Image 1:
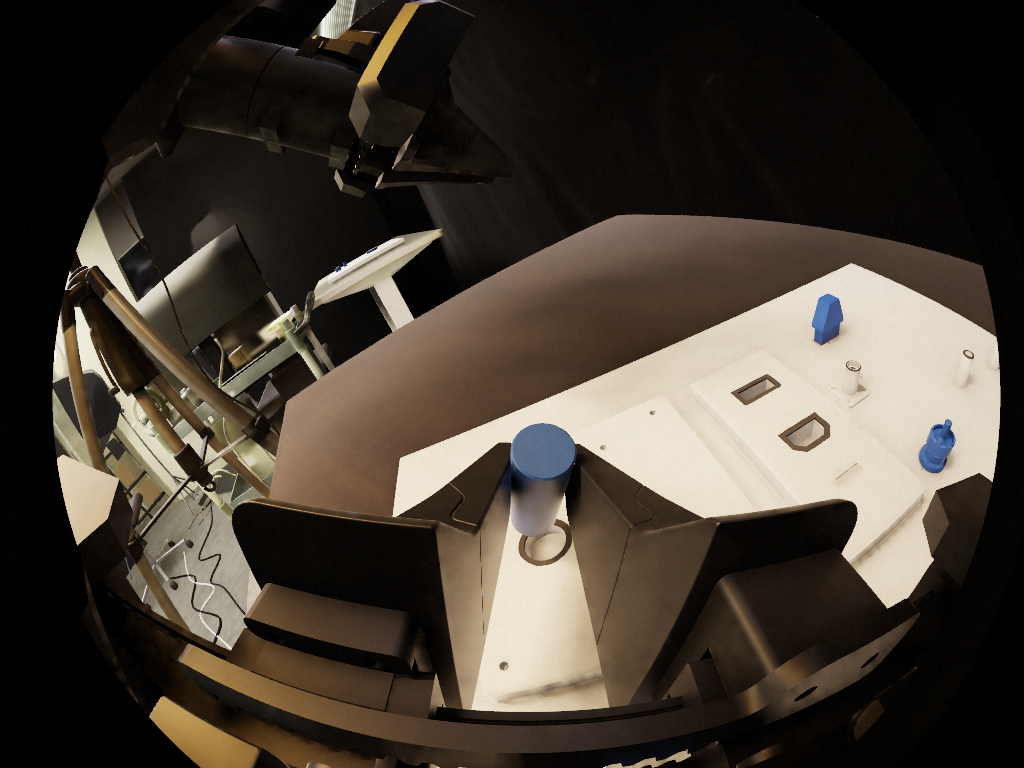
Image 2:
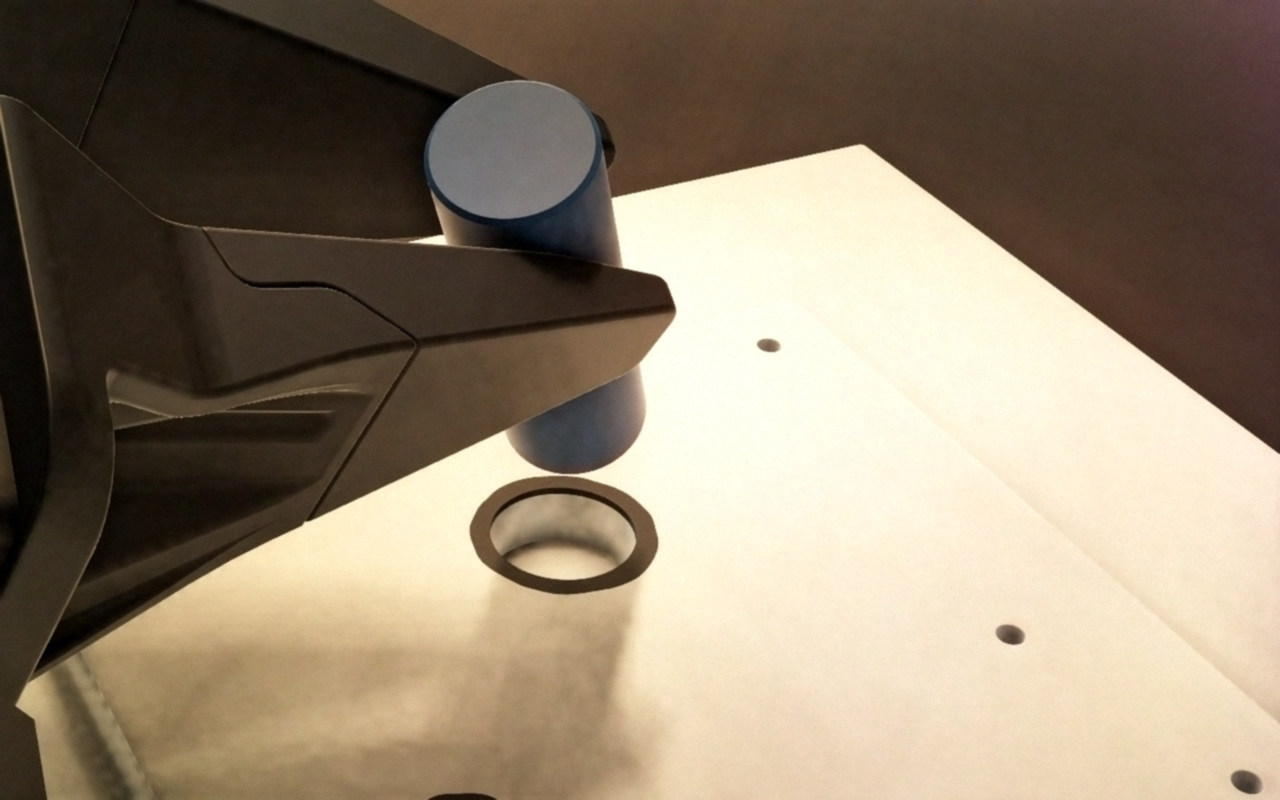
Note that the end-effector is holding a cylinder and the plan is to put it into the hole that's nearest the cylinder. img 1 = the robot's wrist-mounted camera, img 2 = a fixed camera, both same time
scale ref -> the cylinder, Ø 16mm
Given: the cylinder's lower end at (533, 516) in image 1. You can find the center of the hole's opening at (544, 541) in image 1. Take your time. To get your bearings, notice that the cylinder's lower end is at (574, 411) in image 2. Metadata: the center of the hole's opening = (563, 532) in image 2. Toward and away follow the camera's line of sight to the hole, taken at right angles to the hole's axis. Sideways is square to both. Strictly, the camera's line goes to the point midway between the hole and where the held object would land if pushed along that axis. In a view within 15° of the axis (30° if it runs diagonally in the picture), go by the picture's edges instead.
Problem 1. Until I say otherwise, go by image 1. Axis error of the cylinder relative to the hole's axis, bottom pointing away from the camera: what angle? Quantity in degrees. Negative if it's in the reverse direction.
25
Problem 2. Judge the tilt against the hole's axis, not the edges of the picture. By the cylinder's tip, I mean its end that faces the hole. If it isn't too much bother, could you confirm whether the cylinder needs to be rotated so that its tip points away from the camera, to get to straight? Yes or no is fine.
No
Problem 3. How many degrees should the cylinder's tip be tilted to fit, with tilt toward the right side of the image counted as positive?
12°
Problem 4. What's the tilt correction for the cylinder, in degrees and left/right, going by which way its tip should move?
12° right
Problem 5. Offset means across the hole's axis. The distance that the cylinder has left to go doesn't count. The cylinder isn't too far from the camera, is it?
No, it isn't.
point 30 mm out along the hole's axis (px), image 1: (517, 497)
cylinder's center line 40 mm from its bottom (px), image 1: (541, 466)
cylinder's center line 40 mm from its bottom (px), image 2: (525, 206)
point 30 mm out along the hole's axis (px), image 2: (579, 315)
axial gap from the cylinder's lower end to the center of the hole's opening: 18.3 mm
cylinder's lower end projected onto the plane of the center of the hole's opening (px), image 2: (564, 540)
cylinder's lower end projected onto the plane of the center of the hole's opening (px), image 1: (548, 541)
